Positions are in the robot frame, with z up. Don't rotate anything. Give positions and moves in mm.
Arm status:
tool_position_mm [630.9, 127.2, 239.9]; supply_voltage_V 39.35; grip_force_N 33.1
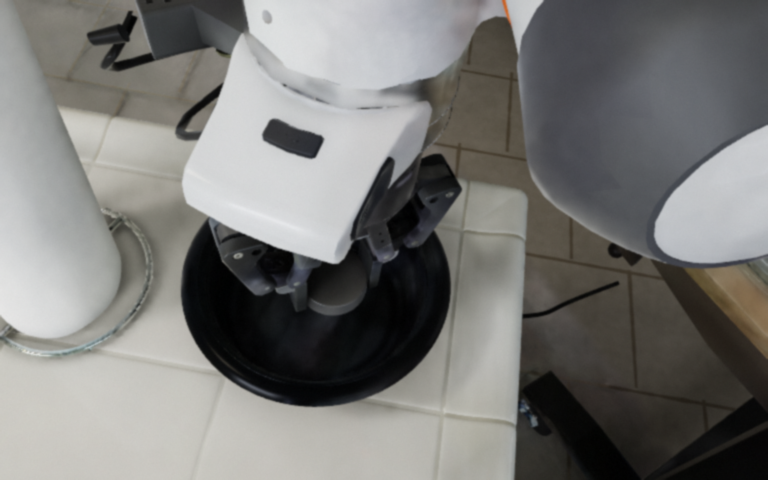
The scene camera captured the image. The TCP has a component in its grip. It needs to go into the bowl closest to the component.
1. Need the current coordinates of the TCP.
[630.9, 127.2, 239.9]
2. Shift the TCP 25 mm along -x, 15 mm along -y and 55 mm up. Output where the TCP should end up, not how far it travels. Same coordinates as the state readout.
[605.9, 112.2, 294.9]
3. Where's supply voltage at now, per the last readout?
39.35 V
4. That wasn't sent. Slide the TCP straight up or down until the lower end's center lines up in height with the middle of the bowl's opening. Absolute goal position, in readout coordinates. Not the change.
[630.9, 127.2, 237.0]
